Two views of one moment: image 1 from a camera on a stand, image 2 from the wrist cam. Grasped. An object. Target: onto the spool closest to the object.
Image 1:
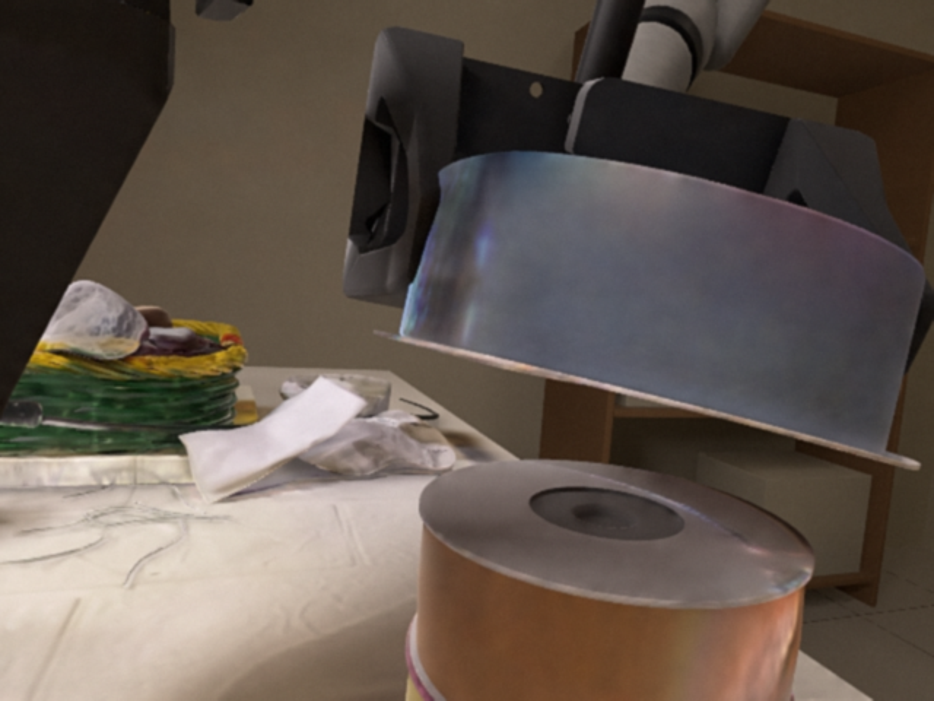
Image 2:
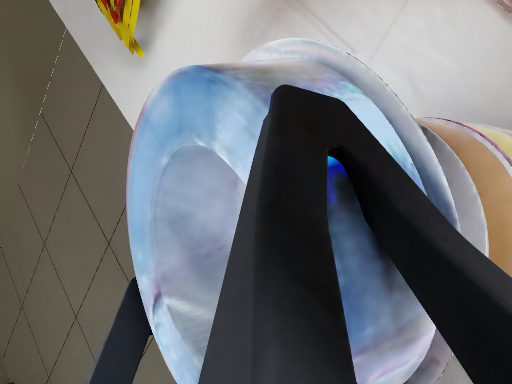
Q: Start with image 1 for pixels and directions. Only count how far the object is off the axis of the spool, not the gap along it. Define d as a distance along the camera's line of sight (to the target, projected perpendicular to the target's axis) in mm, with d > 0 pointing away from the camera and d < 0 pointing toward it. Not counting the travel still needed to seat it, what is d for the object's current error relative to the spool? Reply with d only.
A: -3.8
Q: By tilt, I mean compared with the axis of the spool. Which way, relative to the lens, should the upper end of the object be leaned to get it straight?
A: Toward the lens
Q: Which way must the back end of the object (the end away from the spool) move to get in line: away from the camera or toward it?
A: Toward it
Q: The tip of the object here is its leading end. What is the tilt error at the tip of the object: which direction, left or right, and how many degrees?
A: Left, 7°
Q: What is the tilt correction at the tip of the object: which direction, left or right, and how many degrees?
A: Right, 7°
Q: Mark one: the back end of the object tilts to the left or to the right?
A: right
